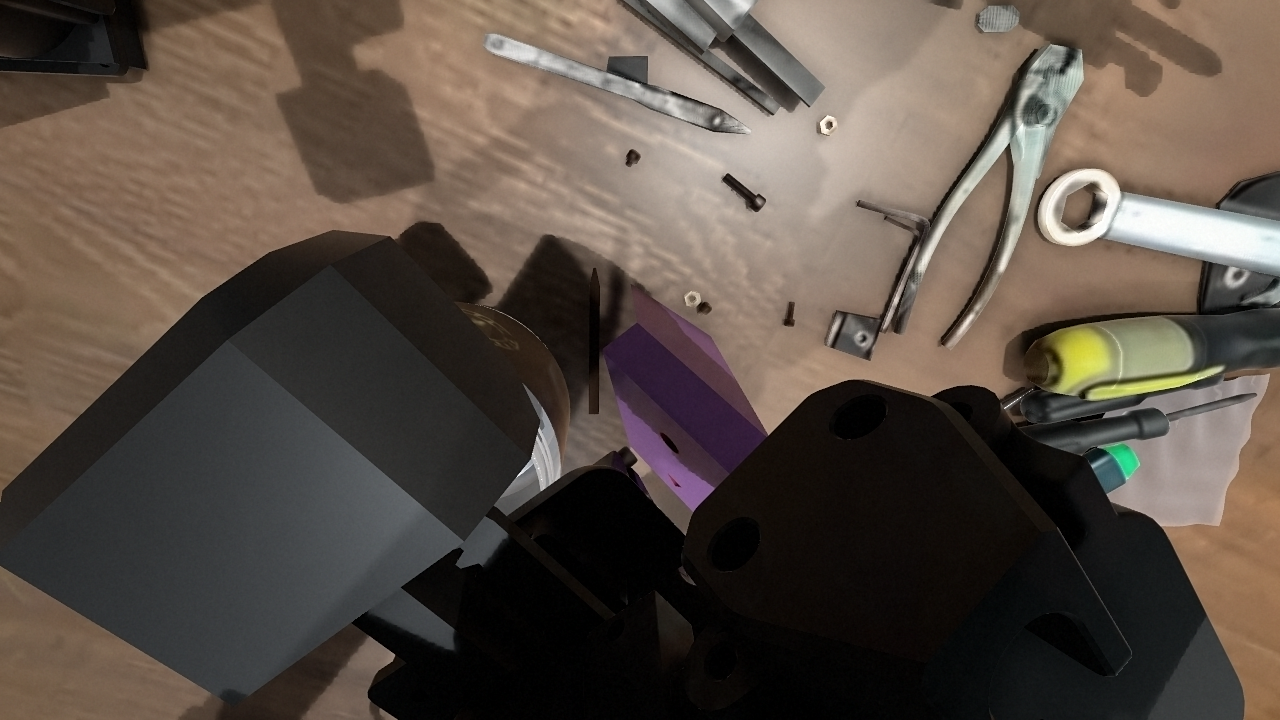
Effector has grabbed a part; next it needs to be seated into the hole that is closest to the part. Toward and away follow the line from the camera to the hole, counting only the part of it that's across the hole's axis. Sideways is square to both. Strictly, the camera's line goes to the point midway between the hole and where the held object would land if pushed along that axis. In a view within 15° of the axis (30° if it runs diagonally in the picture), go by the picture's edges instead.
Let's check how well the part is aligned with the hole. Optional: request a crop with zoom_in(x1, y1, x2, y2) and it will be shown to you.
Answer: zoom_in(600, 390, 700, 490)
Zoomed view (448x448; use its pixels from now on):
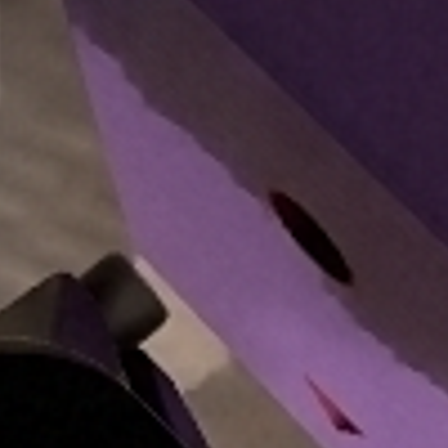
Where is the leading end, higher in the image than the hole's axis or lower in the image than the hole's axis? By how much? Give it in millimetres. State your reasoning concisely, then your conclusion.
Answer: Leading end at [144, 281], hole at [310, 237]
Gap along the axis ≈ 12.3 mm
Pushed straight in, it lands at [268, 175]
Its miss has a component of 75.3 px up in the image
Scale that way ≈ 13.38 px/mm
Offset = 75.3 / 13.38 = 5.6 mm
Answer: 5.6 mm higher
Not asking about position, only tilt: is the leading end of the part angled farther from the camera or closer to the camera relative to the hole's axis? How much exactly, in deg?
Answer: 12 degrees closer
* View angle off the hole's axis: 77 degrees
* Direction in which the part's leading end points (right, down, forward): [0.77, -0.64, 0.07]
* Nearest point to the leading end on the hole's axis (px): [188, 343]
